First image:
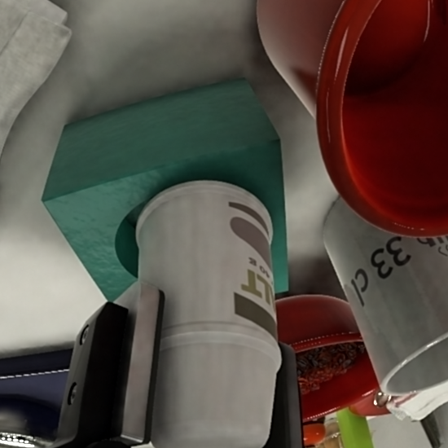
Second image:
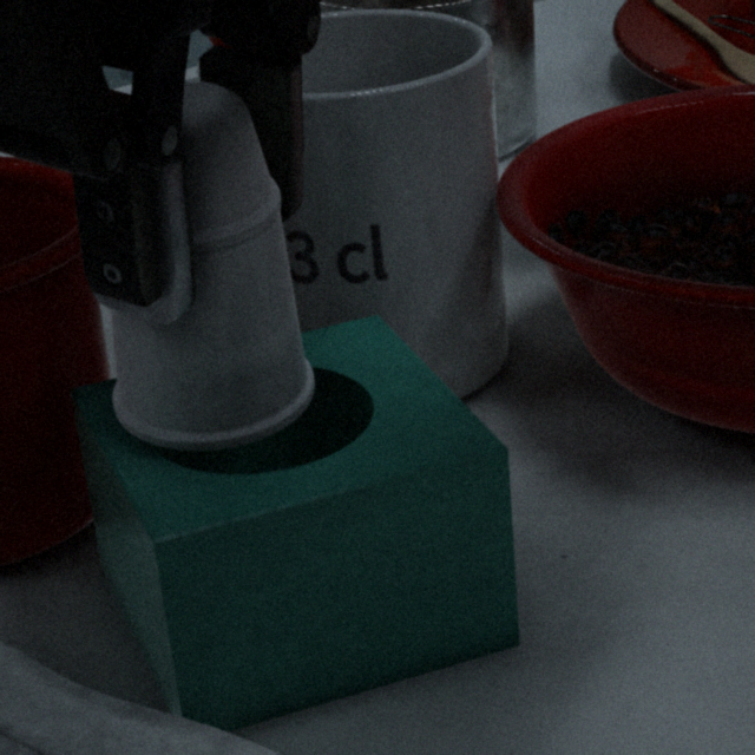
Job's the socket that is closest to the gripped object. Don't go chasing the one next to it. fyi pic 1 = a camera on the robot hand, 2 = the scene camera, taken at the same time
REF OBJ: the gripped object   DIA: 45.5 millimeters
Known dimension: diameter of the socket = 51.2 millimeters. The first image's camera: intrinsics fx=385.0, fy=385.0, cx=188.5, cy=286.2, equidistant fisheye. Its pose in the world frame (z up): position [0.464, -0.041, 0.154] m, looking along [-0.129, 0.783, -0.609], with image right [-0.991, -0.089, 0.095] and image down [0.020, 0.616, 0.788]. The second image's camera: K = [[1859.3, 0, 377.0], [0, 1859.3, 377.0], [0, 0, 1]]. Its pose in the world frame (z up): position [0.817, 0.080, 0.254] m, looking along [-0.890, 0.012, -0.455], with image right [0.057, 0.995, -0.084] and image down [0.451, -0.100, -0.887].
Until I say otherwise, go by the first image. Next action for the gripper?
Swing the gripped object's tail end 5.8° right, pivoting on its leading end. Shift the gripped object 6.8 mm left and 8.8 mm away from the camera. Then slide it straight in.
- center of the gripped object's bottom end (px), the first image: (204, 233)
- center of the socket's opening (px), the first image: (186, 245)
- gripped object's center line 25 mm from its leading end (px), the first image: (205, 293)
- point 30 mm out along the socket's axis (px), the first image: (194, 314)
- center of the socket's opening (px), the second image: (260, 416)
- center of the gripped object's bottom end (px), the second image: (214, 394)
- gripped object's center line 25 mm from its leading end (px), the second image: (202, 299)
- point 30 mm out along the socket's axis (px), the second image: (245, 295)
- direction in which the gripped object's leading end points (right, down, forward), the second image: [0.06, 0.84, 0.54]
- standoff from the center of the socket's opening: 4.3 mm
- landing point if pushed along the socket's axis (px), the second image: (216, 411)
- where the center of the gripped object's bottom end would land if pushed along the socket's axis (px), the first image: (202, 225)

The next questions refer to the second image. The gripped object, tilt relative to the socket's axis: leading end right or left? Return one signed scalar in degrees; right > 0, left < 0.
-0.7
